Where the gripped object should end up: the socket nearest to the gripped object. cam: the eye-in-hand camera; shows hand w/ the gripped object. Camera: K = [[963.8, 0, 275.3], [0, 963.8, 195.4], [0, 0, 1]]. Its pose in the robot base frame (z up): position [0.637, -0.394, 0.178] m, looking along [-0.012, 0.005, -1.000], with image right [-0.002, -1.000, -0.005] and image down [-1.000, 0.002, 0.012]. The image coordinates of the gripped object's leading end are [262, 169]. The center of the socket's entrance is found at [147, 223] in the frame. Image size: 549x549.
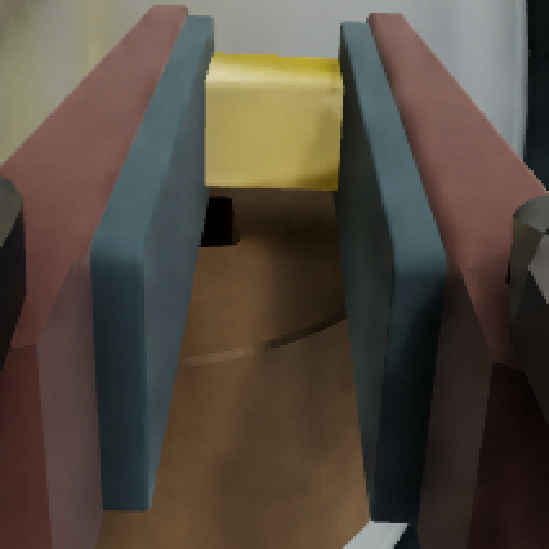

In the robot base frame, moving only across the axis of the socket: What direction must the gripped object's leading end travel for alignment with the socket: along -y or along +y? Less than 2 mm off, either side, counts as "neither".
+y

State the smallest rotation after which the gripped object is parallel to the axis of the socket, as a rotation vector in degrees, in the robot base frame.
[-2, -1, 4]

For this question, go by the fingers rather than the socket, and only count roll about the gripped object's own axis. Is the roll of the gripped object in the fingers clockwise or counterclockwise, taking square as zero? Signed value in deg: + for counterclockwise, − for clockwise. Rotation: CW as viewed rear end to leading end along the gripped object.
7

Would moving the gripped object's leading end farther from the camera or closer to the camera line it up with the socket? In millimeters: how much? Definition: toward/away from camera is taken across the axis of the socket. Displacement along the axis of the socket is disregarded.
Farther, 5 mm

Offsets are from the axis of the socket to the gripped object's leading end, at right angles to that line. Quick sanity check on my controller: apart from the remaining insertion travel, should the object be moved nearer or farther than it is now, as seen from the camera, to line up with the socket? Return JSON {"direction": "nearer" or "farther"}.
{"direction": "farther"}

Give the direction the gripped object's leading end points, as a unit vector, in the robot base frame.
[-0.93, 0.08, -0.36]

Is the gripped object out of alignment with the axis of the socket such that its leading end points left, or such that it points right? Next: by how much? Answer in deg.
Left, 5°

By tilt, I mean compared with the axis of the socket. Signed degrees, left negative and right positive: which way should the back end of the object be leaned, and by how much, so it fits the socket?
-5°

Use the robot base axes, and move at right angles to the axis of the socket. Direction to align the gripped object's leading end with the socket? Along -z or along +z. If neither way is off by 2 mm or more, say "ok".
-z

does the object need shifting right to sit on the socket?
no

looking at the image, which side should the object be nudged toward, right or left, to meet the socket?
left

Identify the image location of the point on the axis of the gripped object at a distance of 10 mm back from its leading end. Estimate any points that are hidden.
[269, 84]

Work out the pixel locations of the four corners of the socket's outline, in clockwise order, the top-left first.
[63, 204], [231, 196], [240, 245], [52, 255]

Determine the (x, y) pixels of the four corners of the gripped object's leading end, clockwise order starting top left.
[175, 147], [338, 153], [358, 194], [176, 188]

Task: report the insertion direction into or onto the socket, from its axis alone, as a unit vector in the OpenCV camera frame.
[0.00, 0.92, 0.39]

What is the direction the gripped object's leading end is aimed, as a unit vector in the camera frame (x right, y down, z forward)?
[-0.08, 0.93, 0.37]

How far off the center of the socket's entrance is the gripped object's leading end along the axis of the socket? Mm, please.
8 mm

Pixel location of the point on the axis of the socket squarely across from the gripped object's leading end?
[143, 158]

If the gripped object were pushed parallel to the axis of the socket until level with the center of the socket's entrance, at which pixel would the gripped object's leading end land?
[263, 236]

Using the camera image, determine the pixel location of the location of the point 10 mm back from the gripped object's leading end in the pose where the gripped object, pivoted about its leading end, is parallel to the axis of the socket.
[262, 84]
